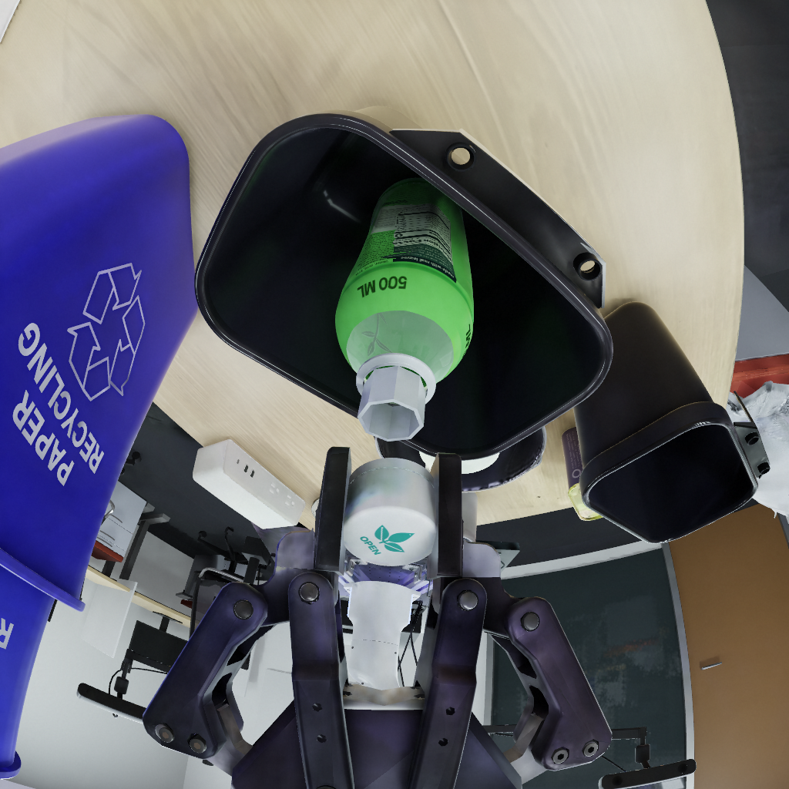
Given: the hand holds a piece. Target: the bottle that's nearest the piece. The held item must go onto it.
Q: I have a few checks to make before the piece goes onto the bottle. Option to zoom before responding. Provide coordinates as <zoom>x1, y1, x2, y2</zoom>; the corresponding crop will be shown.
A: <zoom>290, 370, 500, 580</zoom>
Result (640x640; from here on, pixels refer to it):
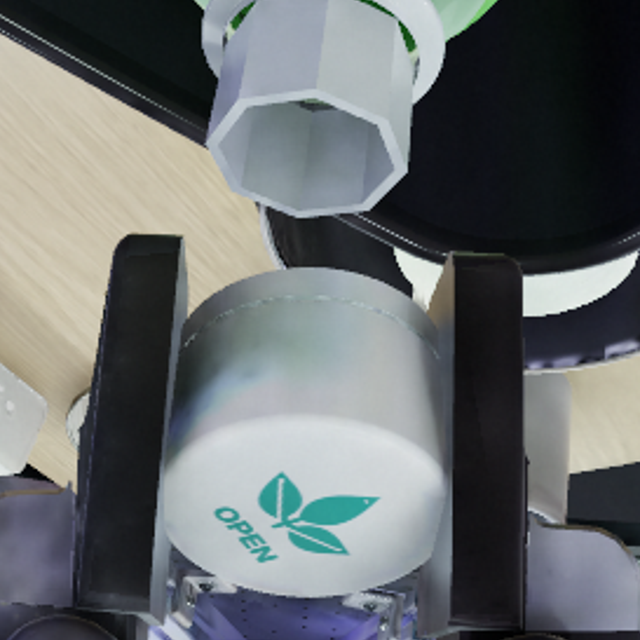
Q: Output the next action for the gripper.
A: Swing the piece's rear end 4 degrees left and 14 degrees away from the camera, pivoting on its leading end. Shift the piece 0.003 m left and 0.003 m towards the camera. Then slide it straight on.
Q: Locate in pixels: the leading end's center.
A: [309, 366]
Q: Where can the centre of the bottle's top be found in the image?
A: [306, 157]
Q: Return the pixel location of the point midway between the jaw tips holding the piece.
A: [313, 272]
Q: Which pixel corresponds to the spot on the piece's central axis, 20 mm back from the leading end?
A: [305, 513]
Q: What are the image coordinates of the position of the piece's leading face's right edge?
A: [444, 376]
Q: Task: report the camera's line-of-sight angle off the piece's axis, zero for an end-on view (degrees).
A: 46 degrees
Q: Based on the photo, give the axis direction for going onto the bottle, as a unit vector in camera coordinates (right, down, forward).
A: [0.10, -0.72, 0.69]
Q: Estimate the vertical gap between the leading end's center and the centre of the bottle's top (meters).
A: 0.027 m
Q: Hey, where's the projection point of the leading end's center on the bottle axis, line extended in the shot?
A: [279, 350]
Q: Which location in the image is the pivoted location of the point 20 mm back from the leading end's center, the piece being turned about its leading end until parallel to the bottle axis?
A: [288, 535]
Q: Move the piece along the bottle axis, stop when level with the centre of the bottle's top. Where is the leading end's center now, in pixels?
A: [332, 174]
